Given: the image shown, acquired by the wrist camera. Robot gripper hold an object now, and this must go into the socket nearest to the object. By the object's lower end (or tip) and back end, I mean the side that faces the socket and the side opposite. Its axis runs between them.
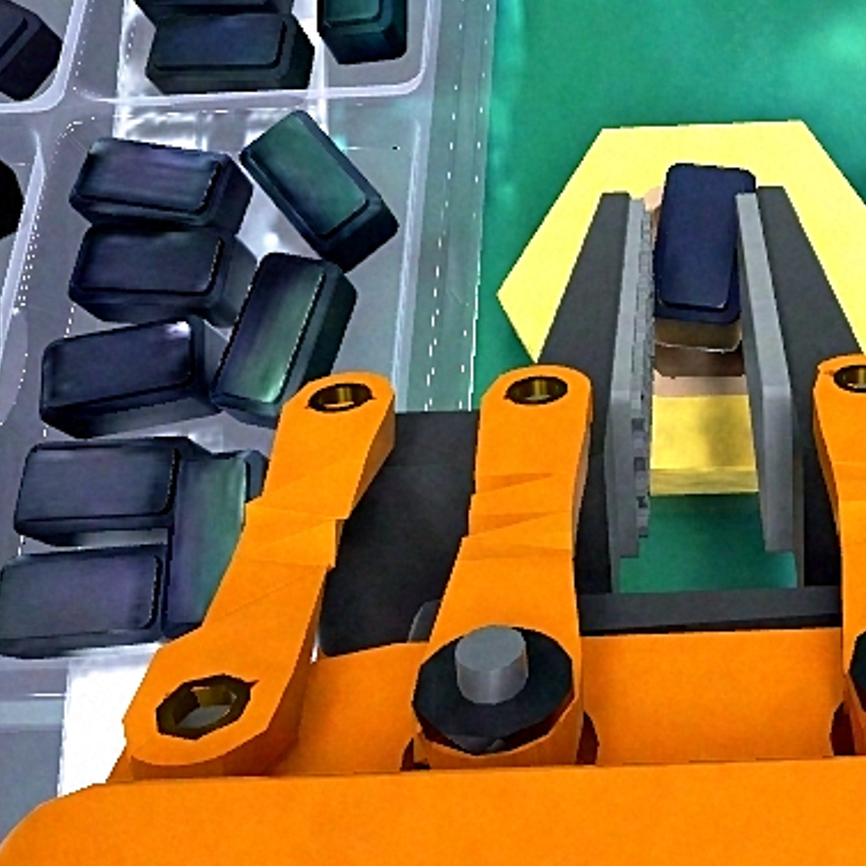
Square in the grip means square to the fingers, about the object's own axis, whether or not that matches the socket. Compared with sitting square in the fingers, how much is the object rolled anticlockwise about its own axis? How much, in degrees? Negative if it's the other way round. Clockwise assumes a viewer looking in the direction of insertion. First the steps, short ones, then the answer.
Across its lower end, its midline runs from (659, 266) to (748, 276)
Square in the fingers, that would run from (658, 273) to (748, 269)
So it's rolled about 9° clockwise
Answer: -9
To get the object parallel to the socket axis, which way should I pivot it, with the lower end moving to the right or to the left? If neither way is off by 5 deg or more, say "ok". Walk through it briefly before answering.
Lower end at (703, 271)
10 mm back along its center line: (702, 243)
If it were straight, that would be at (701, 247)
The difference has a component of 1.1 px to the right
At about 6.5 px/mm, that's 1.1 / 6.5 = 0.2 mm
Its back end leans asin(0.2 / 10) = 1° that way, so its lower end points to the left
Answer: ok
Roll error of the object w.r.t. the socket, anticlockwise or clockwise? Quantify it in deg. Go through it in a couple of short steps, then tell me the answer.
Across its lower end, its midline runs from (659, 266) to (748, 276)
Matched to the socket, that would run from (658, 273) to (748, 270)
So it's rolled about 9° clockwise
Answer: 9 deg clockwise
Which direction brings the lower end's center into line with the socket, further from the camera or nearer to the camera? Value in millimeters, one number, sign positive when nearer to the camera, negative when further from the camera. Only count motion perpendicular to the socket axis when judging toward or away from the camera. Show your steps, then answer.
Lower end at (703, 271), socket at (707, 285)
Gap along the axis ≈ 5.9 mm
Pushed straight in, it lands at (705, 284)
Its miss has a component of 0.9 px further from the camera
Scale that way ≈ 5.7 px/mm
Offset = 0.9 / 5.7 = 0.2 mm
Answer: 0.2
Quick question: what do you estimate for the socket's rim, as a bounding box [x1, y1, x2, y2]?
[651, 198, 767, 378]
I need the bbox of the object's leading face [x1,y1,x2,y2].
[646, 194, 757, 355]
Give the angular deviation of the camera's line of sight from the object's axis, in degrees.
26
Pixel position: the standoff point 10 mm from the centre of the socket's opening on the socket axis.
(705, 262)
